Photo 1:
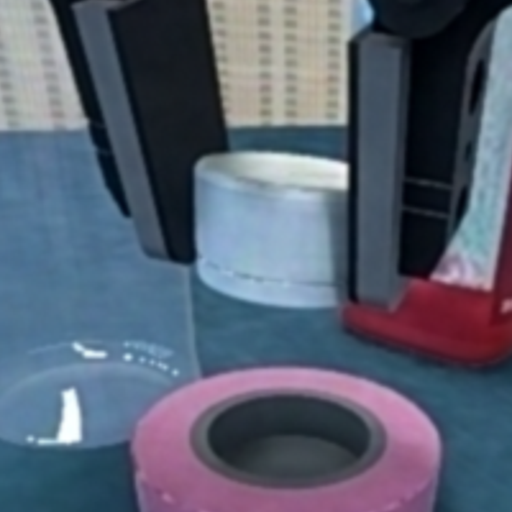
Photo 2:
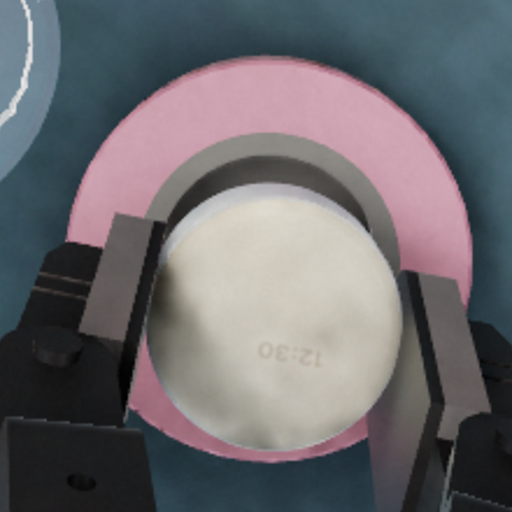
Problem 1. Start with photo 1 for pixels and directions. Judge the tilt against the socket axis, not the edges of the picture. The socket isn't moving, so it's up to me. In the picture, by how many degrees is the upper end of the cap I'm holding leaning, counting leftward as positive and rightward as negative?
-3°
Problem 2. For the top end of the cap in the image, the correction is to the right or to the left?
left
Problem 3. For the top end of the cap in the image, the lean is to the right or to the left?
right
